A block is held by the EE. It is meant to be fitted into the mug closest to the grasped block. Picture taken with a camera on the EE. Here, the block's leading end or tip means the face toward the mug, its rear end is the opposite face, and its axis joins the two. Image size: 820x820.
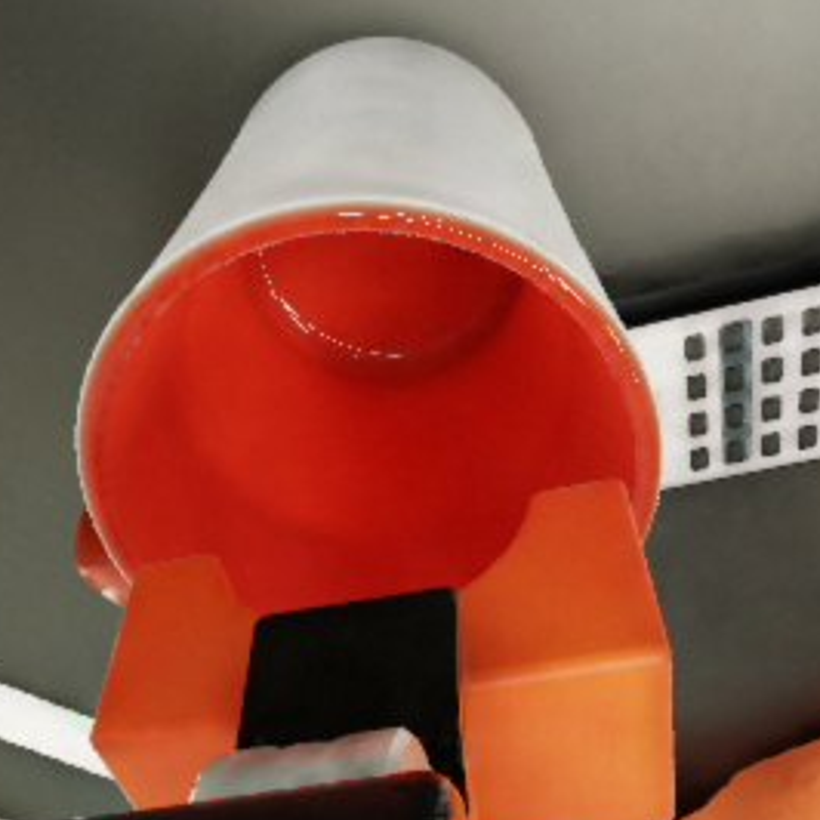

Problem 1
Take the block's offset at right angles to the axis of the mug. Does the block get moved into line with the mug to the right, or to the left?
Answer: left
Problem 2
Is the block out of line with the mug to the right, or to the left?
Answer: right
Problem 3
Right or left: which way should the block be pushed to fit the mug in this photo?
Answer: It should be pushed to the left.
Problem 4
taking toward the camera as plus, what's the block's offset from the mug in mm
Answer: +6.1 mm
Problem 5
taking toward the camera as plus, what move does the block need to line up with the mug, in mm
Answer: -6.1 mm
